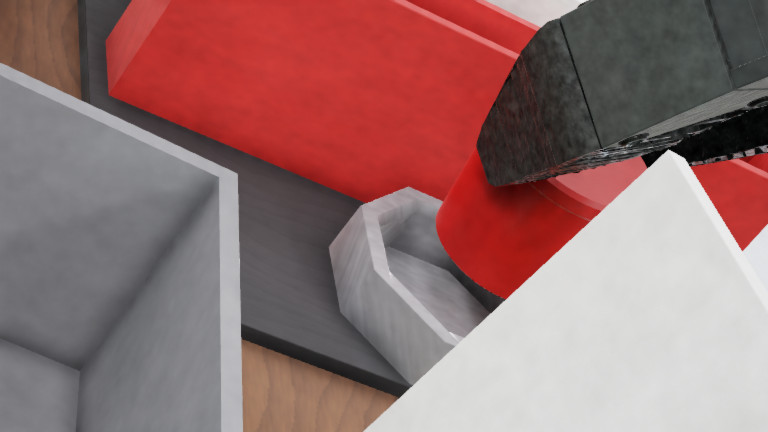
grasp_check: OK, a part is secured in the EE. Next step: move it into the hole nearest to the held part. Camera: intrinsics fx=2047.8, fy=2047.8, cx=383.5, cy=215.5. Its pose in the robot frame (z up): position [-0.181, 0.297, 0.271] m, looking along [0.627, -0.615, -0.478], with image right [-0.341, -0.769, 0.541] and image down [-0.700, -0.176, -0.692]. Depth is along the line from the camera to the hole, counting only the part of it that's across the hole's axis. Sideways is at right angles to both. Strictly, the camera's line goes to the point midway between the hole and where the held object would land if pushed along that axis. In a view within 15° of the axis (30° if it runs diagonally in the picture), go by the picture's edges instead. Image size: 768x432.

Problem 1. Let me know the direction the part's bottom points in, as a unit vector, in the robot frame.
[0.02, -0.05, -1.00]

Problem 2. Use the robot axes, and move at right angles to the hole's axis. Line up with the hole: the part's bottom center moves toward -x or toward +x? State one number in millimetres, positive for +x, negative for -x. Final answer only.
2.0
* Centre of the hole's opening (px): (465, 276)

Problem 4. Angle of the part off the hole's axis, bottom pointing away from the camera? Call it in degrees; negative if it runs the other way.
3
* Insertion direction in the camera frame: [-0.54, 0.69, 0.48]

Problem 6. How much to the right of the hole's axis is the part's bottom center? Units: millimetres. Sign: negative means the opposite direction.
1.7

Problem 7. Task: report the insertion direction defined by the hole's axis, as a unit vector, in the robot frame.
[0.00, 0.00, -1.00]
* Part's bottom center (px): (495, 252)
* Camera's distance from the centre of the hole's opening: 46.8 cm

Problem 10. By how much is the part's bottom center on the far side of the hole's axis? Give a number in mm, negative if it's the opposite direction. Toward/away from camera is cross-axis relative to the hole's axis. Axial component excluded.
-1.0
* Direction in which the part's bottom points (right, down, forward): [-0.50, 0.69, 0.52]

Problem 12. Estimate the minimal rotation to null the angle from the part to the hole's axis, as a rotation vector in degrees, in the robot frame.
[3, 1, 0]
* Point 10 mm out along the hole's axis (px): (490, 246)

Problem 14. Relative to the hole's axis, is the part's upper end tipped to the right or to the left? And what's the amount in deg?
1° left
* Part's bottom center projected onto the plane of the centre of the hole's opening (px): (470, 283)
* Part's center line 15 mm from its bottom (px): (531, 206)
